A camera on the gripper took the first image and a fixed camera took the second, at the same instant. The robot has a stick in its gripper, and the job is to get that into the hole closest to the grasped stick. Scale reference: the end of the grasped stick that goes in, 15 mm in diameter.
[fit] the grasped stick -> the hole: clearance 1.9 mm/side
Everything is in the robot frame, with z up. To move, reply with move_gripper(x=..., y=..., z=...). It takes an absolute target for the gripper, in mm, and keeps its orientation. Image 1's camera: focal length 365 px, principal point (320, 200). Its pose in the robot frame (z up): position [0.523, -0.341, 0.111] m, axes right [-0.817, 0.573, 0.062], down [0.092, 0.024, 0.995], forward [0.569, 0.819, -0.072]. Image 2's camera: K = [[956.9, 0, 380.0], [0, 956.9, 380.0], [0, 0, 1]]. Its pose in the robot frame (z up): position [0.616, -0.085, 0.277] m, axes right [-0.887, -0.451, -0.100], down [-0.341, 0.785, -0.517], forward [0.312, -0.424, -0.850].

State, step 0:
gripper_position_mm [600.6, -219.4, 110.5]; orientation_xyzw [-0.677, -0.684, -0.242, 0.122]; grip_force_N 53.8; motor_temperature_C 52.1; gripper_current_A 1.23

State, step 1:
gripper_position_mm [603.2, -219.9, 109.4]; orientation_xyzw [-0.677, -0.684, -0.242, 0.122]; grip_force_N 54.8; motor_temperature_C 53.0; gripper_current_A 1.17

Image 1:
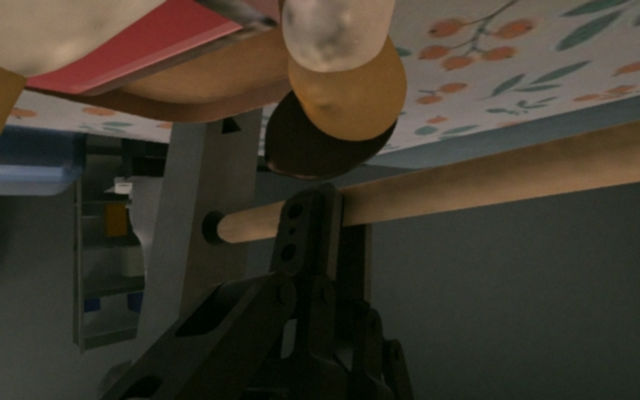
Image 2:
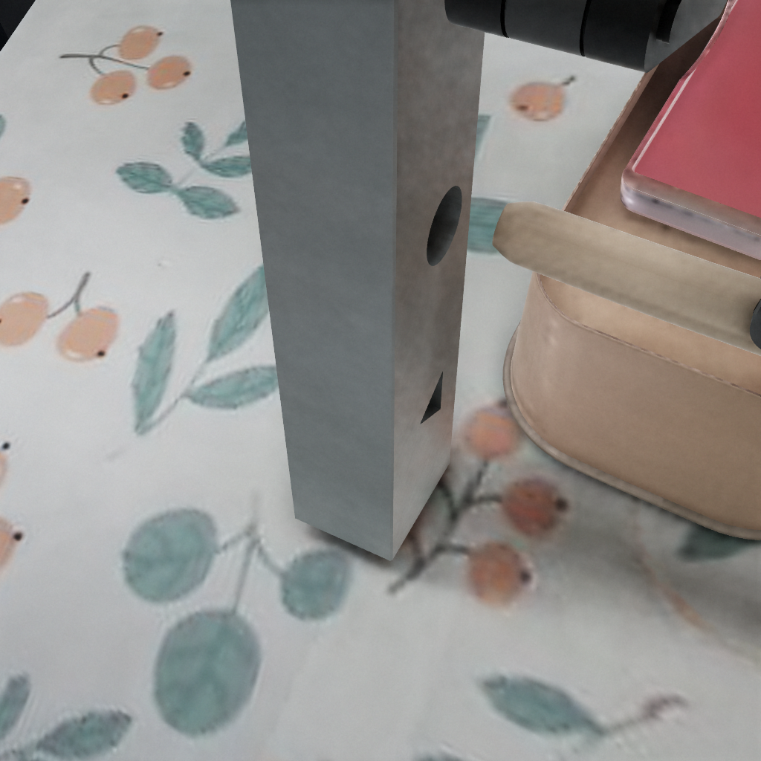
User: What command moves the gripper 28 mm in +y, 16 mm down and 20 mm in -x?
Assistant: move_gripper(x=583.2, y=-191.9, z=93.4)
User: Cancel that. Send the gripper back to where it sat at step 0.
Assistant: move_gripper(x=600.6, y=-219.4, z=110.5)
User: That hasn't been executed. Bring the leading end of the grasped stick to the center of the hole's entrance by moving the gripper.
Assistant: move_gripper(x=615.2, y=-215.6, z=108.1)
